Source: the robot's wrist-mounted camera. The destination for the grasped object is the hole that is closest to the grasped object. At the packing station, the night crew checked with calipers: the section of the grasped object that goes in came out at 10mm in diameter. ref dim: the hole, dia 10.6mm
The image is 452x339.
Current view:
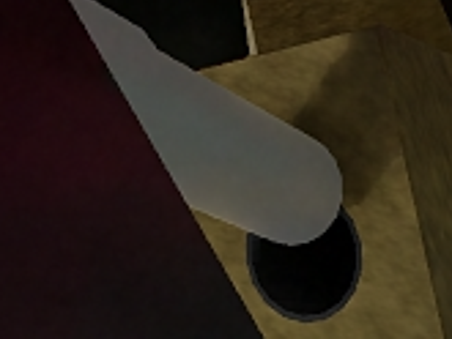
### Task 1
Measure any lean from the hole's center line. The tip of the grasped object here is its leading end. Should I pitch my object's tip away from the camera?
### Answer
No.

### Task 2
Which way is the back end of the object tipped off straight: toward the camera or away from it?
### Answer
The back end is tipped toward the camera.

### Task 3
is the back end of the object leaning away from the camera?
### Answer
no

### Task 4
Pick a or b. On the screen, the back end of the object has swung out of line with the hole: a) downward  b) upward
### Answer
b

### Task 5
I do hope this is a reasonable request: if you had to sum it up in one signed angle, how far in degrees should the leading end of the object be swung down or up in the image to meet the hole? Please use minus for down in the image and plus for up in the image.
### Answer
+6°

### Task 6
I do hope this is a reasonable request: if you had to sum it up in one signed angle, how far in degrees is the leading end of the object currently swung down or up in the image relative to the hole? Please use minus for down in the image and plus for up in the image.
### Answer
-6°

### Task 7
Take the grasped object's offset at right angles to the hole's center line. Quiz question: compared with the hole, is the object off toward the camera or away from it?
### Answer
Away from it

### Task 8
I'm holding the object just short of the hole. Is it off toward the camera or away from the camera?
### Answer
It's off away from the camera.

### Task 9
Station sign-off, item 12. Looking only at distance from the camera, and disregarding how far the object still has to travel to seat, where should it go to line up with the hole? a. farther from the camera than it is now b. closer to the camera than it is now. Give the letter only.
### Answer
b

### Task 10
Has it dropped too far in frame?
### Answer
No
